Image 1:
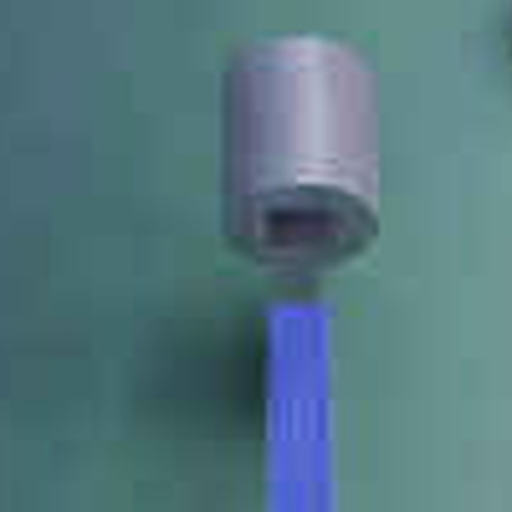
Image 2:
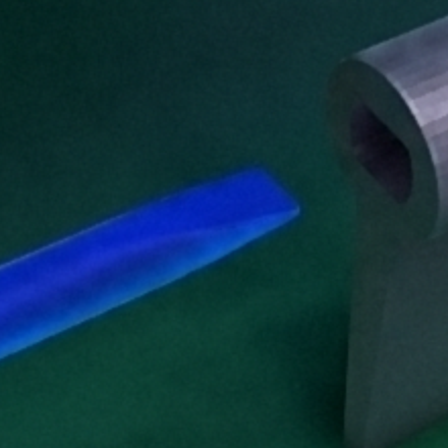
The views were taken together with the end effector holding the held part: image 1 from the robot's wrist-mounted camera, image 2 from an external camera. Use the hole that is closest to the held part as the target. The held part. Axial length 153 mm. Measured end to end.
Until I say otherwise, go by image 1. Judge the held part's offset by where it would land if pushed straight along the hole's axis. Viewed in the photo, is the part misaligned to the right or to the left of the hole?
Left
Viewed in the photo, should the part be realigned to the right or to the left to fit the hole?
Right
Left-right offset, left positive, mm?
1 mm
